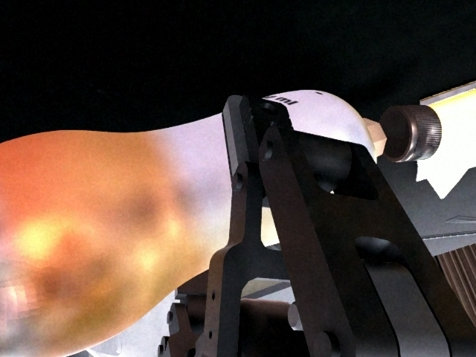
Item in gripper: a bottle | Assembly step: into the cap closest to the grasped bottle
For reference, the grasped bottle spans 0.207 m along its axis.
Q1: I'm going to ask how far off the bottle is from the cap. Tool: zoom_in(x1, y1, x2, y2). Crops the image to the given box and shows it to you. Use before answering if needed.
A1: zoom_in(340, 70, 440, 170)
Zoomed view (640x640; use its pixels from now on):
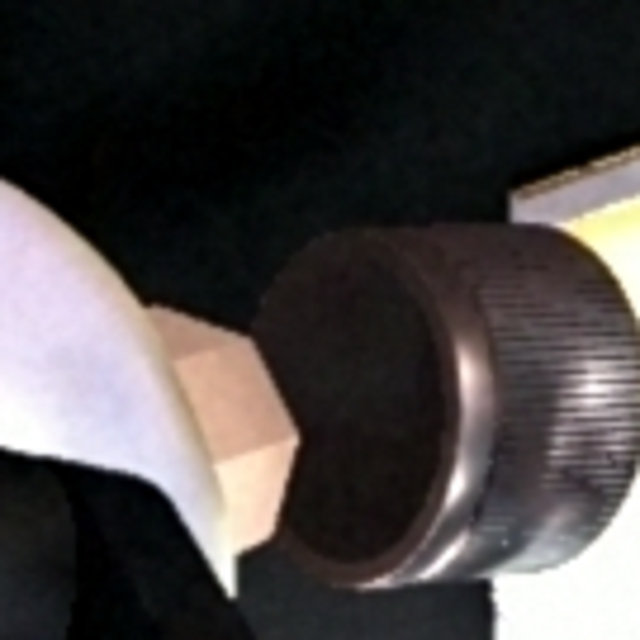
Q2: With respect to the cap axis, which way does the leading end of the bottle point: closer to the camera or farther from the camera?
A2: Farther
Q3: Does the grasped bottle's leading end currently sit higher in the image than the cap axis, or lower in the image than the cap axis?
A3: Lower
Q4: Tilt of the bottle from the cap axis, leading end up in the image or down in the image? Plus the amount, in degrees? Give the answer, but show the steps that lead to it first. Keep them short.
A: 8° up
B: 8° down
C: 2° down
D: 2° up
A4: Leading end at (171, 442)
10 mm back along its center line: (110, 462)
If it were straight, that would be at (73, 447)
The difference has a component of 15.9 px down in the image
At about 11.12 px/mm, that's 15.9 / 11.12 = 1.4 mm
Its rear end leans asin(1.4 / 10) = 8° that way, so its leading end points up in the image
Final answer: A
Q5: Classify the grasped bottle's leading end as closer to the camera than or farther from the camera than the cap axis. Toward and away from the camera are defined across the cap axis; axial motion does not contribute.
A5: Farther
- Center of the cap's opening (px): (344, 410)
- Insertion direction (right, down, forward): [0.97, -0.07, 0.24]
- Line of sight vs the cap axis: 55°
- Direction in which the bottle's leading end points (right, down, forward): [0.75, -0.23, 0.62]
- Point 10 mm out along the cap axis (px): (241, 415)
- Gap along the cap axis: 6.4 mm
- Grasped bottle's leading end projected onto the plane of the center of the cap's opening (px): (233, 439)
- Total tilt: 28°
